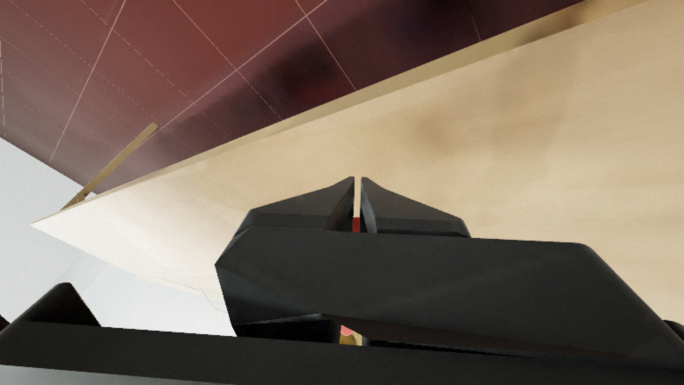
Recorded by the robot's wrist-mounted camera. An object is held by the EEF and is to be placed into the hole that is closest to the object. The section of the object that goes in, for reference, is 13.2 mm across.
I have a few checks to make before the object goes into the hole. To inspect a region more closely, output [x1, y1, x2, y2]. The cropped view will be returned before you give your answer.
[280, 280, 380, 380]
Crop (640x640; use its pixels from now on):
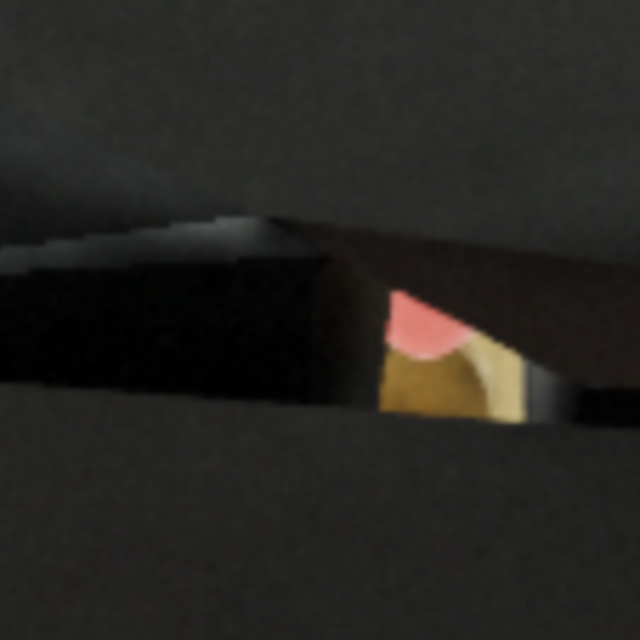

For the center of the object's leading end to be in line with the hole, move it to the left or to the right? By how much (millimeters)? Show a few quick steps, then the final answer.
Leading end at (425, 306), hole at (431, 396)
Gap along the axis ≈ 30.8 mm
Pushed straight in, it lands at (417, 348)
Its miss has a component of 13.9 px to the left
Scale that way ≈ 8.18 px/mm
Offset = 13.9 / 8.18 = 1.7 mm
Final answer: 1.7 mm right

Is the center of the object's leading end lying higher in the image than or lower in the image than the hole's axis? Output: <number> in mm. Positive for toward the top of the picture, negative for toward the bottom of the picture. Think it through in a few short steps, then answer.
Leading end at (425, 306), hole at (431, 396)
Gap along the axis ≈ 30.8 mm
Pushed straight in, it lands at (417, 348)
Its miss has a component of 47.5 px toward the top of the picture
Scale that way ≈ 9.2 px/mm
Offset = 47.5 / 9.2 = 5.2 mm
Final answer: 5.2

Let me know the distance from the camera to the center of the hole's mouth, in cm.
24.8 cm
